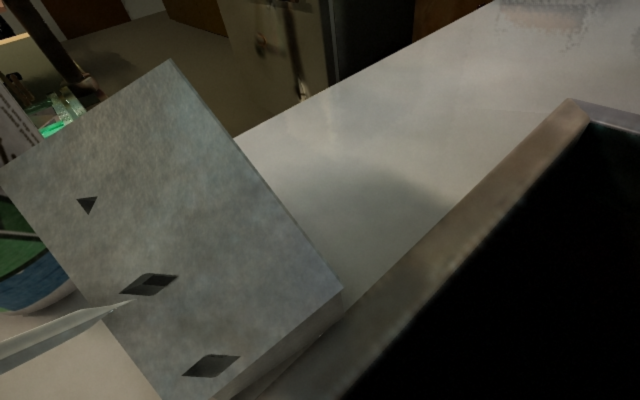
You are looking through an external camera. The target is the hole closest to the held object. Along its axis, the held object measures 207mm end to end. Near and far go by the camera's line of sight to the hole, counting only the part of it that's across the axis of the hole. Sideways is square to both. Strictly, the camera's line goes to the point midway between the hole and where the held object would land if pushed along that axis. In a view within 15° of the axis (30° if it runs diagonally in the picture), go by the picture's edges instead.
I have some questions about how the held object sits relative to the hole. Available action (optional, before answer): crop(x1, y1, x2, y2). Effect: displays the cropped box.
crop(0, 170, 230, 400)
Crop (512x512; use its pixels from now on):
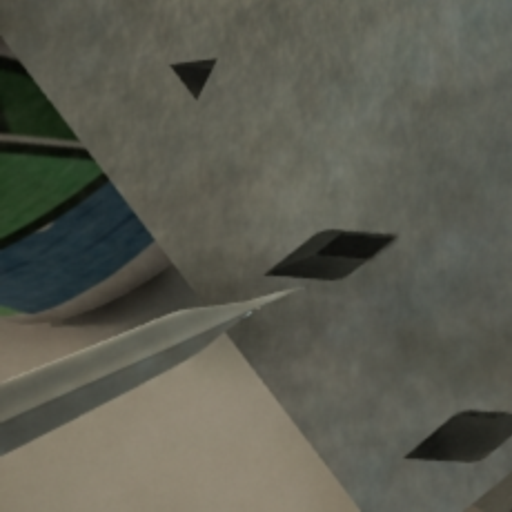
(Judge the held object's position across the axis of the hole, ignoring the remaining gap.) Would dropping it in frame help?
No
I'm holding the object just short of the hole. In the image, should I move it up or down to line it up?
up
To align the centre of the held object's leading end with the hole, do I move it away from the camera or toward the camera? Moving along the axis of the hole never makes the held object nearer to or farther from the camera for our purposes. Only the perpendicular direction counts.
toward
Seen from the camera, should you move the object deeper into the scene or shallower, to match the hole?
Shallower
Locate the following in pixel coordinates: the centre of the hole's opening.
(331, 254)
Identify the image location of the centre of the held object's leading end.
(240, 307)
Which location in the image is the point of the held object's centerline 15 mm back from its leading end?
(118, 361)
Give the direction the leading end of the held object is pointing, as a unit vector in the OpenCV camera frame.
[-0.07, 0.08, 0.99]
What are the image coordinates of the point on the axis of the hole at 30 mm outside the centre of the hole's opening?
(109, 347)
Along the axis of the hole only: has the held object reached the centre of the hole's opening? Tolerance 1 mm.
no
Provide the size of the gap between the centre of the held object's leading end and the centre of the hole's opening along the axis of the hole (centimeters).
0.58 cm
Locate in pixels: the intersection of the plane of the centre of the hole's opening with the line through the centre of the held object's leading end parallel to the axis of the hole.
(273, 292)
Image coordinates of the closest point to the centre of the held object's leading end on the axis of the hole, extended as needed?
(304, 266)
